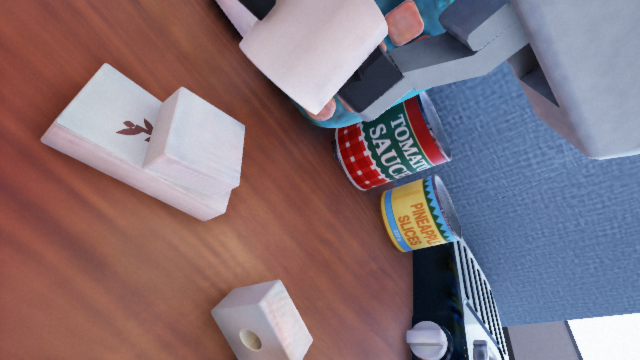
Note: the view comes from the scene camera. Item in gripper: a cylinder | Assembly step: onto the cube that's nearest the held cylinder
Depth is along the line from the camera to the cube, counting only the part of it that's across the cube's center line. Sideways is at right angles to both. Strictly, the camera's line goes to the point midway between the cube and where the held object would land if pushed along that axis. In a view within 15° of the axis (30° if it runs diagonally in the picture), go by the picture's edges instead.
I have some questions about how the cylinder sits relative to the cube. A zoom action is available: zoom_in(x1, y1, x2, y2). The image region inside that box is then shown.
zoom_in(0, 0, 360, 360)
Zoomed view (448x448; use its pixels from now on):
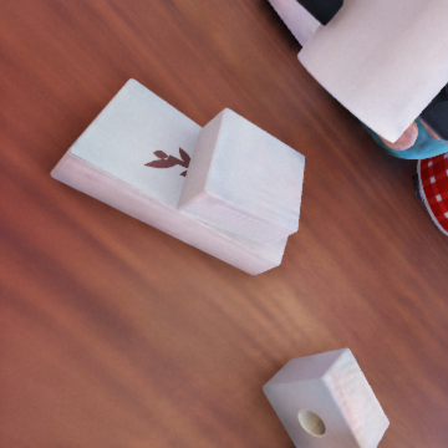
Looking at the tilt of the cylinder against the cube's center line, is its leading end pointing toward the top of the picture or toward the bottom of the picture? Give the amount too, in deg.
down, 16°
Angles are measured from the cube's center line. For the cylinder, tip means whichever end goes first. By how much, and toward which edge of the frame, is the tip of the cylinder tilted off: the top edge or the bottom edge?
16° toward the bottom edge
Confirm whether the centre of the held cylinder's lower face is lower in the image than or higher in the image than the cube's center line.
higher
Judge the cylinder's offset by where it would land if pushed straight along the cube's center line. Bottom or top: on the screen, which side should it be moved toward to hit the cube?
bottom
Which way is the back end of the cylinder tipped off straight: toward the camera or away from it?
The back end is tipped away from the camera.
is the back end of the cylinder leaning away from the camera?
yes
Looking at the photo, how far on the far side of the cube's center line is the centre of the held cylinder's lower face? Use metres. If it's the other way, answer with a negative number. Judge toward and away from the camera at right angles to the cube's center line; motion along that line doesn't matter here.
-0.0025
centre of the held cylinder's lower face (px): [348, 101]
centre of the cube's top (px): [263, 170]
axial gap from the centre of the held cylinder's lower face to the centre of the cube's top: 0.0382 m
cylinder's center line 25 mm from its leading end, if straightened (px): [438, 39]
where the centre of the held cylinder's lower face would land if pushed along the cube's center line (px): [252, 166]
